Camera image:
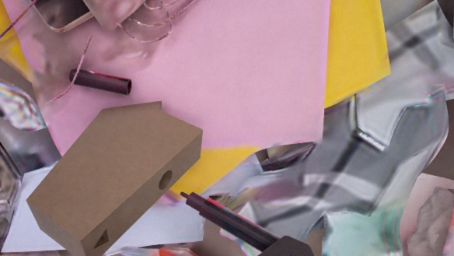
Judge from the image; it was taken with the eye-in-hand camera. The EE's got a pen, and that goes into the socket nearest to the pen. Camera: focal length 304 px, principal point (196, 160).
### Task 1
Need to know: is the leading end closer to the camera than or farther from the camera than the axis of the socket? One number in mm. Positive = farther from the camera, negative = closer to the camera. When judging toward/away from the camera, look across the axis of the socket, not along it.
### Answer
5.8
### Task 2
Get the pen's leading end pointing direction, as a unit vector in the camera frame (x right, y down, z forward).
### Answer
[-0.83, -0.43, 0.36]
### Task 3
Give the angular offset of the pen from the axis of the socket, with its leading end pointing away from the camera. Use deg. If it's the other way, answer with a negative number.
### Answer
0
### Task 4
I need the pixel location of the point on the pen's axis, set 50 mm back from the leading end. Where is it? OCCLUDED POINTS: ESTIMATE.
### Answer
(252, 233)
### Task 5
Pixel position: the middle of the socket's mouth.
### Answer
(165, 180)
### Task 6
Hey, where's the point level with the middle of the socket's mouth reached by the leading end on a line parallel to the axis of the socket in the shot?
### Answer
(167, 185)
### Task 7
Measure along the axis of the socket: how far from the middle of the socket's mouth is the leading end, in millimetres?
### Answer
10.5 mm
